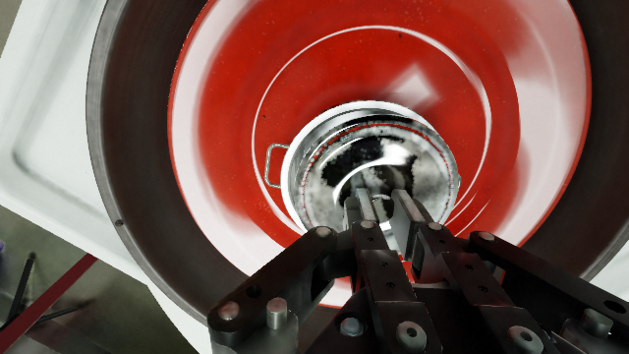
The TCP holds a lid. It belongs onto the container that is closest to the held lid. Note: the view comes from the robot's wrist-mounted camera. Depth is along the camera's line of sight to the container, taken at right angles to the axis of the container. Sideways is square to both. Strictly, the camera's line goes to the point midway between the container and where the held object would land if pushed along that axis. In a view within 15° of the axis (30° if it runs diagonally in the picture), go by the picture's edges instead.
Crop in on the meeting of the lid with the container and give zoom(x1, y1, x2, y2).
zoom(200, 34, 520, 354)
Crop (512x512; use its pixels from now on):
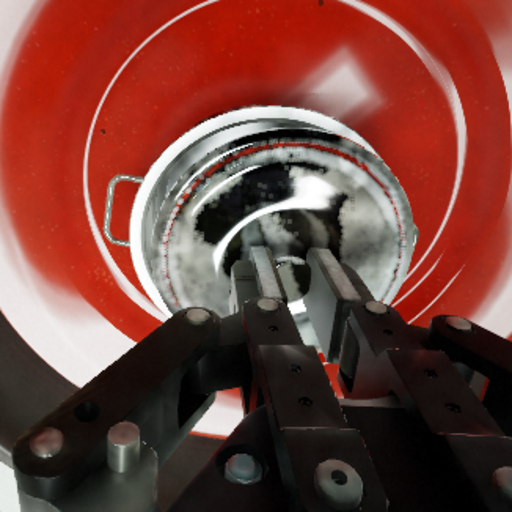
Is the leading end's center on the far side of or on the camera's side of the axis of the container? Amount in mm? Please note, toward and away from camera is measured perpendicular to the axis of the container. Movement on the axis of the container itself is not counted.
far side, 7 mm
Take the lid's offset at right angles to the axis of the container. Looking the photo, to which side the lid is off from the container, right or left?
Right
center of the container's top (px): (263, 242)
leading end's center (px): (280, 256)
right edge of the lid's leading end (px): (411, 215)
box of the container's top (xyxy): [128, 104, 400, 349]
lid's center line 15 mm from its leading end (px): (287, 277)
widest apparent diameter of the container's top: 275 px
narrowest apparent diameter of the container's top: 241 px
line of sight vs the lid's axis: 30.1°
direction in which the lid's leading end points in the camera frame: [0.02, -0.42, 0.91]
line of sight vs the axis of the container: 28.0°
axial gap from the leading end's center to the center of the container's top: 1 mm
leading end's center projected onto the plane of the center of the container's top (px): (279, 254)
